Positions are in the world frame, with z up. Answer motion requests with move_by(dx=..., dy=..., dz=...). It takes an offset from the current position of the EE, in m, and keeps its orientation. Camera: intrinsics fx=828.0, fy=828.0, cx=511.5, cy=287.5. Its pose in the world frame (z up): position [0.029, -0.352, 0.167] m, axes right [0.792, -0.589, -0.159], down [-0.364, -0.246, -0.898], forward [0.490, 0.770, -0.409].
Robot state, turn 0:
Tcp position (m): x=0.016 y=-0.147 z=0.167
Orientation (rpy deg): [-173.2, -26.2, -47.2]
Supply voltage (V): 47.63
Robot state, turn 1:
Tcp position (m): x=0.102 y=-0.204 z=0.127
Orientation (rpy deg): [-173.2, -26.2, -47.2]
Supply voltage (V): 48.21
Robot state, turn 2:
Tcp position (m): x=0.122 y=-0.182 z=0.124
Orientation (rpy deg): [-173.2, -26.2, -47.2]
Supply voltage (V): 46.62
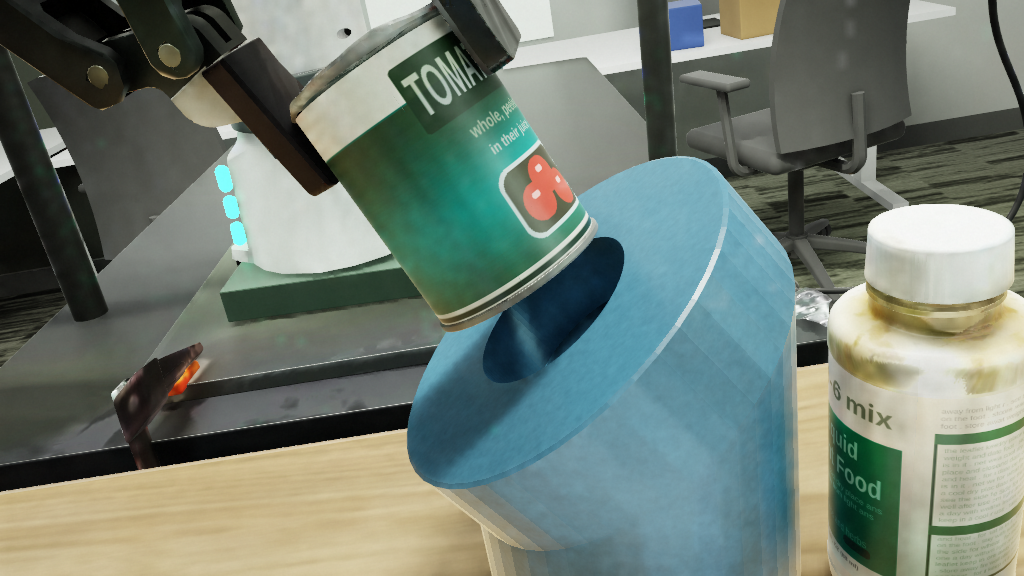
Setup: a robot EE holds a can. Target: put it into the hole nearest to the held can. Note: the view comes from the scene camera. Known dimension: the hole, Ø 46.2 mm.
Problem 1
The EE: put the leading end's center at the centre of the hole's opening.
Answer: move_by(dx=0.005, dy=-0.004, dz=-0.009)
